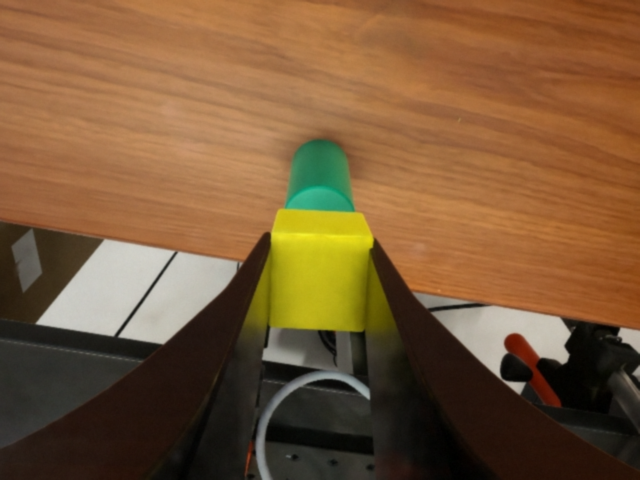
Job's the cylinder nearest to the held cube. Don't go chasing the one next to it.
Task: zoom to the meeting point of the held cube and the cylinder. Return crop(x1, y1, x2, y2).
crop(180, 110, 430, 360)
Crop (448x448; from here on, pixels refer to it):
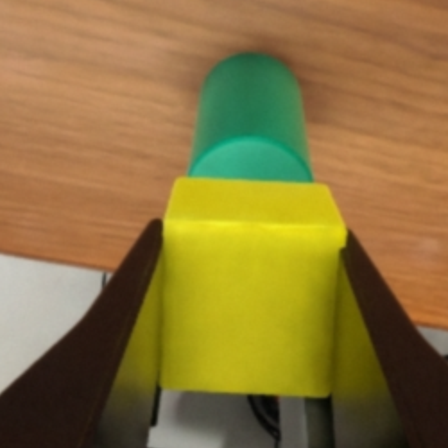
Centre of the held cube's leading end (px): (247, 254)
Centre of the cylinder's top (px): (249, 197)
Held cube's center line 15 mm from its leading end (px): (247, 282)
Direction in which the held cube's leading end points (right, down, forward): [0.00, -0.30, 0.95]
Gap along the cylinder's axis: 28.7 mm
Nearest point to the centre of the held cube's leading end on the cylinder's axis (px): (248, 265)
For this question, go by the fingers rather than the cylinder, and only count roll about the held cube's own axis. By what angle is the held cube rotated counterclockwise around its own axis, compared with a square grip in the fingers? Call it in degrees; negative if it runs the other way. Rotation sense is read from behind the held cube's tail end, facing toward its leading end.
-1
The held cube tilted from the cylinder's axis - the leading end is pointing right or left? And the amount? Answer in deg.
0 degrees
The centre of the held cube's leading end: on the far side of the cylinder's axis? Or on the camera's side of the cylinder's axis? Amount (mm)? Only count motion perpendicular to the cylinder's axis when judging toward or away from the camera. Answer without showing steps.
2.4 mm to the camera's side
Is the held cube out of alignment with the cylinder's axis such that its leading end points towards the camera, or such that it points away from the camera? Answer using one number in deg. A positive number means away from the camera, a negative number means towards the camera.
12
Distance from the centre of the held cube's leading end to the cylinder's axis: 2.4 mm
